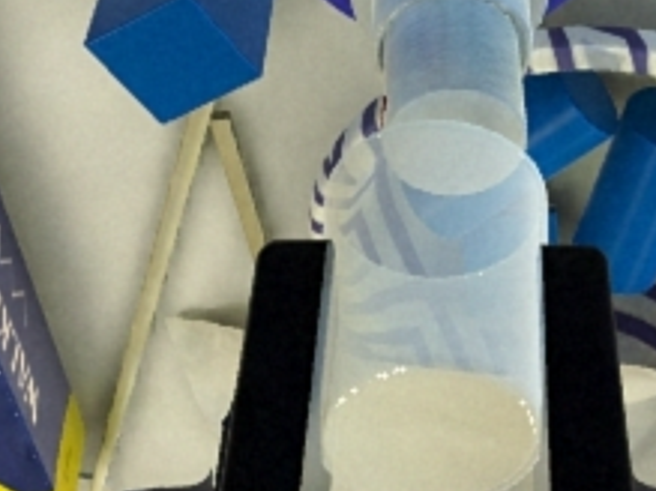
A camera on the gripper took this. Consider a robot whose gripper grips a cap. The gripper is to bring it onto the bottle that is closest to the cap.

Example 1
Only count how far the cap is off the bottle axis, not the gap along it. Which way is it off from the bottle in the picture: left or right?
Left
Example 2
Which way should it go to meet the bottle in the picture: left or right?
Right
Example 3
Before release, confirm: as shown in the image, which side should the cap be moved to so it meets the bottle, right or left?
Right
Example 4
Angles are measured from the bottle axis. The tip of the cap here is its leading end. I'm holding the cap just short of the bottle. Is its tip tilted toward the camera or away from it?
Away from the camera.
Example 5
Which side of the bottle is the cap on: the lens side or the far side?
the lens side
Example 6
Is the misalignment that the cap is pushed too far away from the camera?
No
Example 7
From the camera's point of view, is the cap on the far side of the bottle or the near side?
The near side
